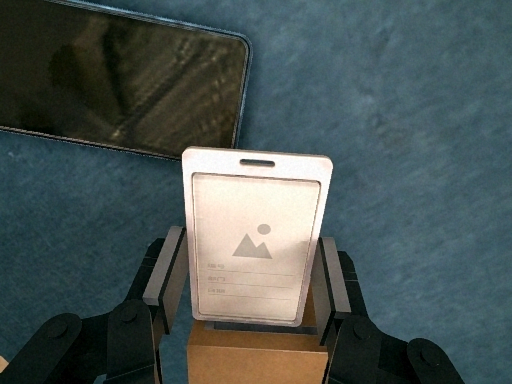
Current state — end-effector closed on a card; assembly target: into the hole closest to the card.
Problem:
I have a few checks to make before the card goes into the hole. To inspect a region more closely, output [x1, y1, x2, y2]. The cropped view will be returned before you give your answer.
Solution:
[40, 94, 330, 384]
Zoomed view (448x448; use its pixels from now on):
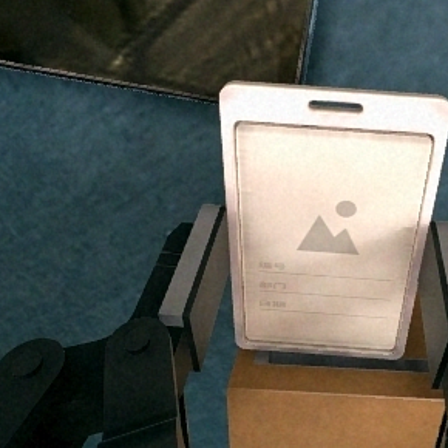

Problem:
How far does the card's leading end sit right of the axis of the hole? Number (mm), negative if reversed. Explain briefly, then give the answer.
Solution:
Leading end at [319, 349], hole at [353, 362]
Gap along the axis ≈ 1.7 mm
Pushed straight in, it lands at [319, 353]
Its miss has a component of 34.9 px left
Scale that way ≈ 3.0 px/mm
Offset = 34.9 / 3.0 = 11.6 mm
Final answer: -11.6

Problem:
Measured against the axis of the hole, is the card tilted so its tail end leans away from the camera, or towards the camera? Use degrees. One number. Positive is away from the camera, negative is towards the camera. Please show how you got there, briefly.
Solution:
If it were straight, the card would be seen about 46° from end-on
It's seen about 37° from end-on
Its tail end leans 46 - 37 = 9° towards the camera, so its leading end points away from the camera
Final answer: -9

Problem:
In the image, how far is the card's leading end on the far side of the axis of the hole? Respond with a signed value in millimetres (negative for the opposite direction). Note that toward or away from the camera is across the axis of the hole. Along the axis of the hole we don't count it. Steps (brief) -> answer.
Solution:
Leading end at [319, 349], hole at [353, 362]
Gap along the axis ≈ 1.7 mm
Pushed straight in, it lands at [319, 353]
Its miss has a component of 6.4 px away from the camera
Scale that way ≈ 2.28 px/mm
Offset = 6.4 / 2.28 = 2.8 mm
Final answer: 2.8

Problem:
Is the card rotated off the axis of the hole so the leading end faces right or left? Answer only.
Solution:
Left

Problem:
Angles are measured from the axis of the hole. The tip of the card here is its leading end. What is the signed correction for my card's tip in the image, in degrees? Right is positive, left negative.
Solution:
2°

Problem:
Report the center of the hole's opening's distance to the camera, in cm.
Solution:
17.1 cm

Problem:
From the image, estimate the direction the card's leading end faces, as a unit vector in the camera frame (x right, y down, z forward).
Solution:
[-0.06, 0.87, 0.50]

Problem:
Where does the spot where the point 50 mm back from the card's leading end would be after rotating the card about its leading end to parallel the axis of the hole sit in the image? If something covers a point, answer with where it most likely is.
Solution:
[324, 217]

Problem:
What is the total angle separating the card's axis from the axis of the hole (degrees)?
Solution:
9°
